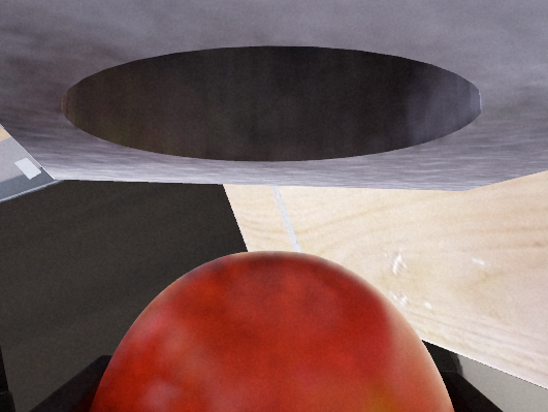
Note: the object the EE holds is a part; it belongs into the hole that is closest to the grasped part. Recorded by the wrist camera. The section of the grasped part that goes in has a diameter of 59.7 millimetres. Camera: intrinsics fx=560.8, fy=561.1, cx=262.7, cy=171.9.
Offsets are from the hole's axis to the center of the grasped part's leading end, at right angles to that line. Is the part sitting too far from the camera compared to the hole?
Yes

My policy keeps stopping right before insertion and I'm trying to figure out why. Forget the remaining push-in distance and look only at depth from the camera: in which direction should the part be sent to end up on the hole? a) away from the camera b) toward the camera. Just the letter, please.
b

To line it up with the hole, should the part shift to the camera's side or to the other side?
the camera's side
